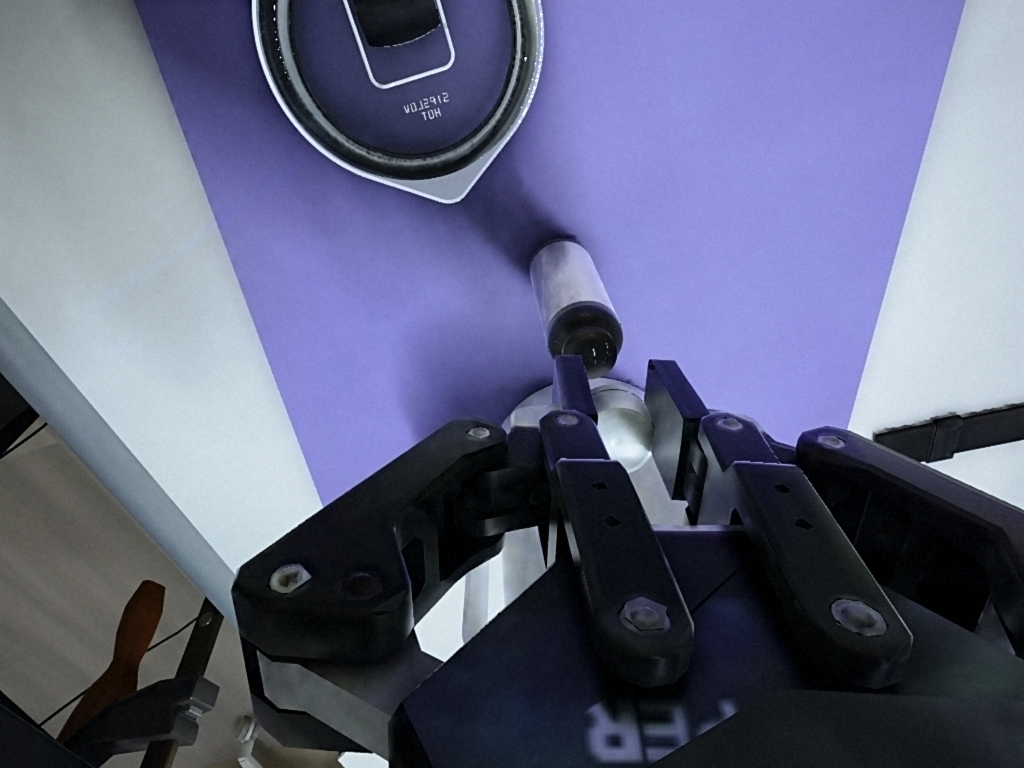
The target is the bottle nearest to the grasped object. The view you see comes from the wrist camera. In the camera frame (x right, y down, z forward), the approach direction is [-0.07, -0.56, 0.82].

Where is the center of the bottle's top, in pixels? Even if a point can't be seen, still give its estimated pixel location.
(590, 357)
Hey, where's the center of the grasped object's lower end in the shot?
(609, 418)
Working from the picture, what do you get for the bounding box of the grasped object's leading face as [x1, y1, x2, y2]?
[571, 383, 647, 451]
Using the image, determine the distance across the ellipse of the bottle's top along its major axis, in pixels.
54
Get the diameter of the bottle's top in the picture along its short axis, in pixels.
44
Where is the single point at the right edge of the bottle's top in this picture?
(616, 349)
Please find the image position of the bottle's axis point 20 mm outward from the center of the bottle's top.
(603, 396)
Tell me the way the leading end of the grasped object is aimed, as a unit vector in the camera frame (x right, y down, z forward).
[-0.01, -0.43, 0.90]
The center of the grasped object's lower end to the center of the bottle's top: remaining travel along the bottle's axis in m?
0.020 m
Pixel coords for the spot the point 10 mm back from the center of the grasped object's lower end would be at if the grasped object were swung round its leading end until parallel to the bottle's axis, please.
(616, 441)
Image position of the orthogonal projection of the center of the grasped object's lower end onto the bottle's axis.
(604, 397)
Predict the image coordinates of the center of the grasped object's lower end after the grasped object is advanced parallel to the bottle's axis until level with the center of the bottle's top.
(595, 378)
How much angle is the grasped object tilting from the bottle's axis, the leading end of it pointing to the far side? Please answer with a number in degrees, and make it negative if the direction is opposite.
10
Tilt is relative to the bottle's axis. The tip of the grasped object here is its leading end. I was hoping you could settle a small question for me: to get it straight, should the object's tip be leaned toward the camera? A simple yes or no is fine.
Yes
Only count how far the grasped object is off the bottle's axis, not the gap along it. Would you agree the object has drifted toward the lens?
No
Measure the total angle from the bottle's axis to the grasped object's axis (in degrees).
10
